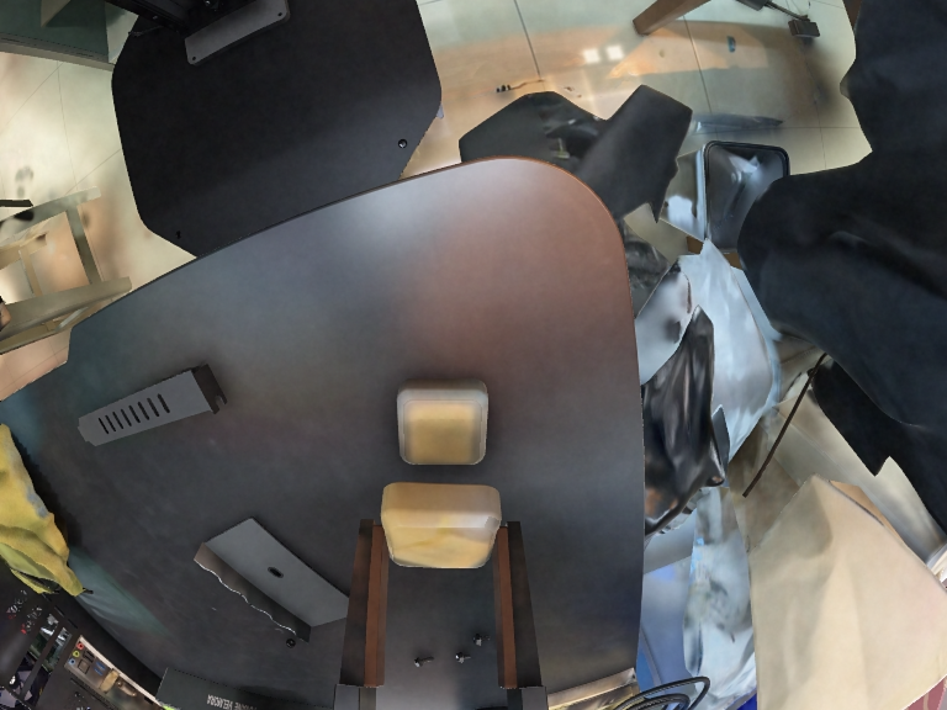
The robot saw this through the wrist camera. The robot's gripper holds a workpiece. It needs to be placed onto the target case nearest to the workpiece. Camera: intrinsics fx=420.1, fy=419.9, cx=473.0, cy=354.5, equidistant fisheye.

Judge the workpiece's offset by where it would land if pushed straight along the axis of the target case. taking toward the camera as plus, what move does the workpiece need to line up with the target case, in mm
+6 mm

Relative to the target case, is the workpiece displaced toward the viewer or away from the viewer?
Away from the viewer

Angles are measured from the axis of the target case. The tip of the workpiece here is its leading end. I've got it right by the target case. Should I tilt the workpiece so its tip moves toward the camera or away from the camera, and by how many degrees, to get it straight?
Tip away from the camera, 16°

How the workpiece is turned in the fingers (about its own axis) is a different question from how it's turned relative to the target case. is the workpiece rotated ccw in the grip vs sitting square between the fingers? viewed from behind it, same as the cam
no

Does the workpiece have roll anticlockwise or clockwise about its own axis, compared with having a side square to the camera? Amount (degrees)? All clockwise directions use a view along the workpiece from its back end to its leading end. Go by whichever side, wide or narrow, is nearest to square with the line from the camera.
1 deg clockwise

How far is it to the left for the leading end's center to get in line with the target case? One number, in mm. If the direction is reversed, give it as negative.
0

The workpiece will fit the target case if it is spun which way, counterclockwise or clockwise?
counterclockwise

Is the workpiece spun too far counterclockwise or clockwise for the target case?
Clockwise

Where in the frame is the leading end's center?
[440, 511]

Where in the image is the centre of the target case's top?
[442, 434]

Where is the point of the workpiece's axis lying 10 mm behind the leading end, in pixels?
[440, 540]

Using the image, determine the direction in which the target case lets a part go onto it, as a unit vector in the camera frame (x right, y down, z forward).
[-0.05, -0.38, 0.92]

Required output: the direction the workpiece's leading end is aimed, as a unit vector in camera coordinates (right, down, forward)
[-0.04, -0.62, 0.78]

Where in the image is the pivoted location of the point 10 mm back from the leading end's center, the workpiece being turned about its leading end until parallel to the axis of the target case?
[440, 535]

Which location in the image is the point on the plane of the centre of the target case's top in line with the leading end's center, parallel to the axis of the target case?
[441, 448]
